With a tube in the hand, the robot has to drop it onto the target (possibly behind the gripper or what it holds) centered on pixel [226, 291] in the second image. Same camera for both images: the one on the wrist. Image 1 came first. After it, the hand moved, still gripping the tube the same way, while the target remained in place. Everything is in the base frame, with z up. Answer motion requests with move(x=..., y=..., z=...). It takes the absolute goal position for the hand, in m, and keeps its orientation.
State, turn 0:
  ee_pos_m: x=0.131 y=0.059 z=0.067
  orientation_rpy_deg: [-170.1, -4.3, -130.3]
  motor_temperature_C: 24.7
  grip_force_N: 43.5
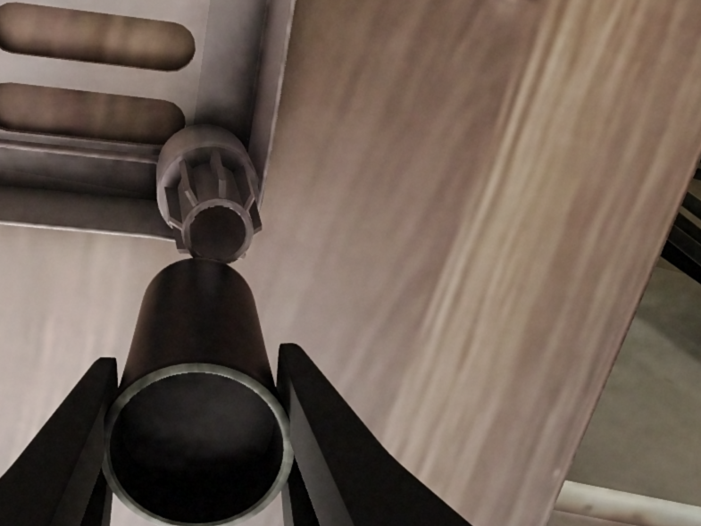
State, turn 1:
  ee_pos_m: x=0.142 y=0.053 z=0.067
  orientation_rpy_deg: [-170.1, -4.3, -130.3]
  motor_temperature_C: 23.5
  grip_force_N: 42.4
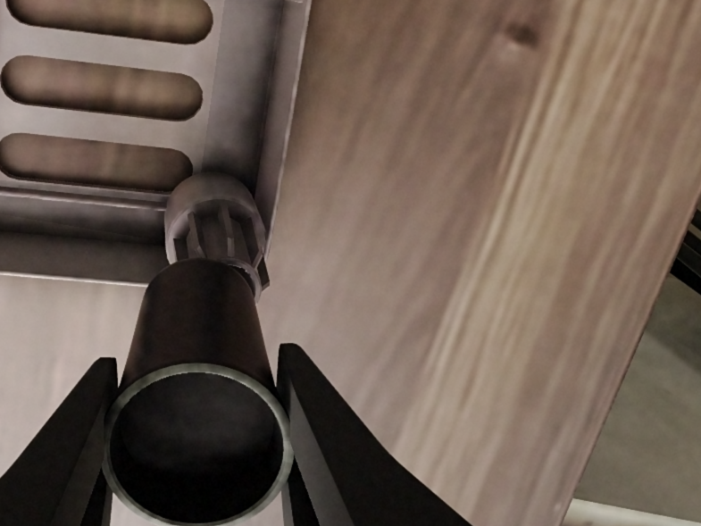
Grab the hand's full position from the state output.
x=0.142 y=0.053 z=0.067
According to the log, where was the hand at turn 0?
x=0.131 y=0.059 z=0.067
